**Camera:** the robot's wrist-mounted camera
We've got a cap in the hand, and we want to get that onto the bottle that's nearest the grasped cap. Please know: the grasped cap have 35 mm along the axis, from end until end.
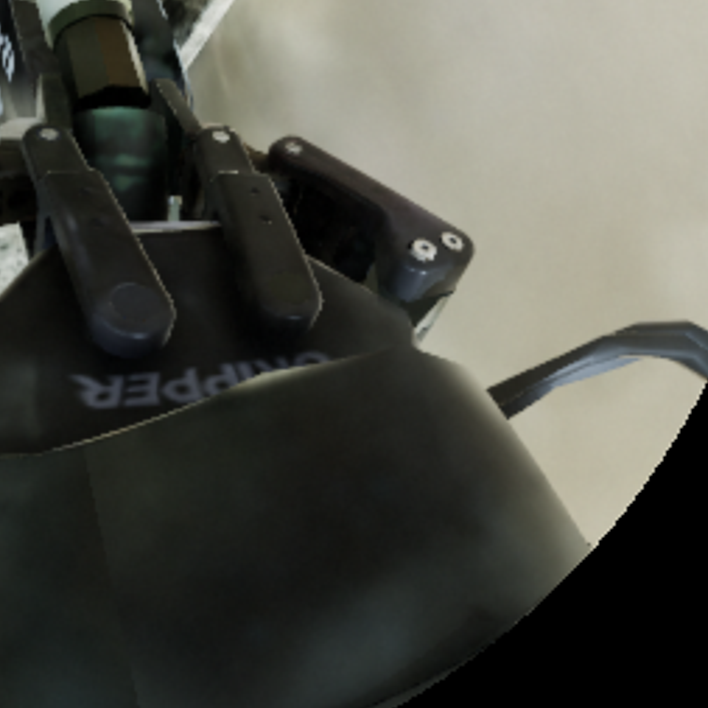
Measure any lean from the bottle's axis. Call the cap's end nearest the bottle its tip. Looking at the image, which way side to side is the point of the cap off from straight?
Right
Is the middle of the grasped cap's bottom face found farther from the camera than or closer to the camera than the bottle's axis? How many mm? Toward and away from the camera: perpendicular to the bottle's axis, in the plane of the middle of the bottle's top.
0.1 mm farther
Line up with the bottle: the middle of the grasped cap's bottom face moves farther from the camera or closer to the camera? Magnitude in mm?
0.1 mm closer
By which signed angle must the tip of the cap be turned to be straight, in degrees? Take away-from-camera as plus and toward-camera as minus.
+14°
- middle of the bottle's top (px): (110, 109)
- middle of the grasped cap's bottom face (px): (113, 123)
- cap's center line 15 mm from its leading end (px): (113, 174)
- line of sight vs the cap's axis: 74°
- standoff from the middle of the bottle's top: 4.8 mm
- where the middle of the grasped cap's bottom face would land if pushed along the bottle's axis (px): (109, 110)
